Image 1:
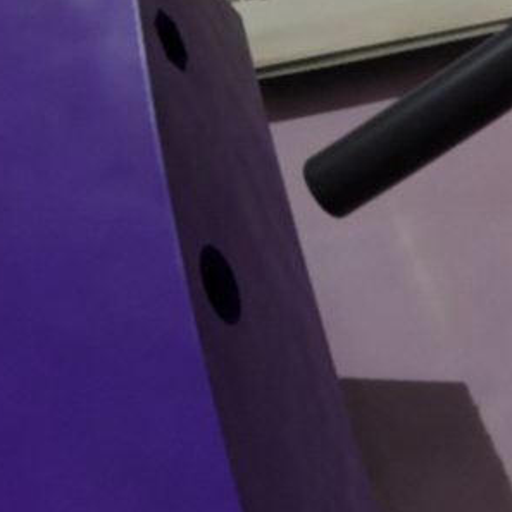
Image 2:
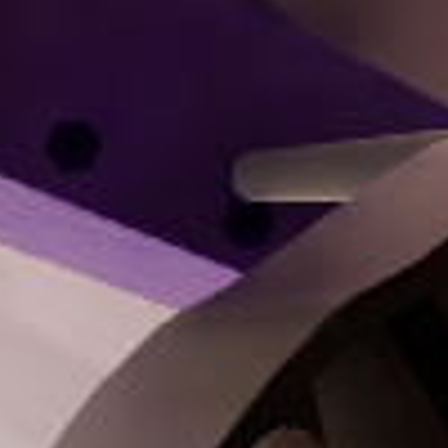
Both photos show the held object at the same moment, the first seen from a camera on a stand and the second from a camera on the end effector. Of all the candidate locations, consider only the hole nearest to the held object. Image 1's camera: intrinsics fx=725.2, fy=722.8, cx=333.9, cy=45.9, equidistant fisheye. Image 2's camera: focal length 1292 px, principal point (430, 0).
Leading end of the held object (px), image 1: (319, 192)
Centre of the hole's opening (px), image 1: (221, 284)
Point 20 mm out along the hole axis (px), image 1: (390, 227)
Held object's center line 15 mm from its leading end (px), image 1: (429, 121)
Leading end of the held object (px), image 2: (254, 176)
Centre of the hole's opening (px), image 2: (249, 221)
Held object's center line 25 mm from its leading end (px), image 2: (307, 173)
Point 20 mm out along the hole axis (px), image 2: (311, 212)
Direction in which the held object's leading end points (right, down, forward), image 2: [-0.42, 0.14, 0.90]
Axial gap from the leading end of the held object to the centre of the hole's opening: 12.8 mm
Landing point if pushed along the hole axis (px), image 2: (217, 183)
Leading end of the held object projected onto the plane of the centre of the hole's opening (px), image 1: (220, 227)
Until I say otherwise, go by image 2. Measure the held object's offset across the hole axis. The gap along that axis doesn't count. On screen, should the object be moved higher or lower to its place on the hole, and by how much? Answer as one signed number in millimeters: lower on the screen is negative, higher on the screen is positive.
-7.0 mm
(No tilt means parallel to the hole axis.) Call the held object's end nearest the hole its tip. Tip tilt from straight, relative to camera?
12.3° away from the camera.
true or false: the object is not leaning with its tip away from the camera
false
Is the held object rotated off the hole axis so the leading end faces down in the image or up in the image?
Up
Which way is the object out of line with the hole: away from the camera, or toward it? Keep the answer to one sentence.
It is out of line toward the camera.
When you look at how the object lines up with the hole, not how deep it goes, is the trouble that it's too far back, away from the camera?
No
